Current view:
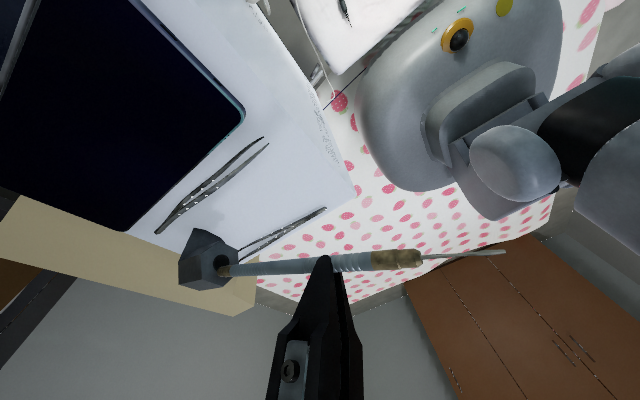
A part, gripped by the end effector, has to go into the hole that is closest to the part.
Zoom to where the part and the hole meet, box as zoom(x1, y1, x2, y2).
zoom(170, 230, 270, 330)
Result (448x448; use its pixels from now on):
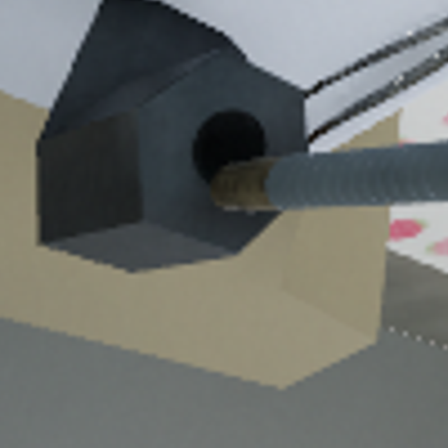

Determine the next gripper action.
Swing the part's back end 5° toward the top of the picture, pivoting on its leading end. Move the part 6.1 mm toward the top of the picture and 2.2 mm to the far side. Then push it straight in.
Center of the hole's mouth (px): (230, 148)
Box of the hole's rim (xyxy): [192, 109, 266, 188]
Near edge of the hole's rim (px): (192, 157)
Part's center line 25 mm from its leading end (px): (316, 180)
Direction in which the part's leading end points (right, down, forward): [-0.82, 0.23, 0.53]
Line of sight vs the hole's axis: 30°
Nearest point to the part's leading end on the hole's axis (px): (235, 147)
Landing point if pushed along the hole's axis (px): (223, 187)
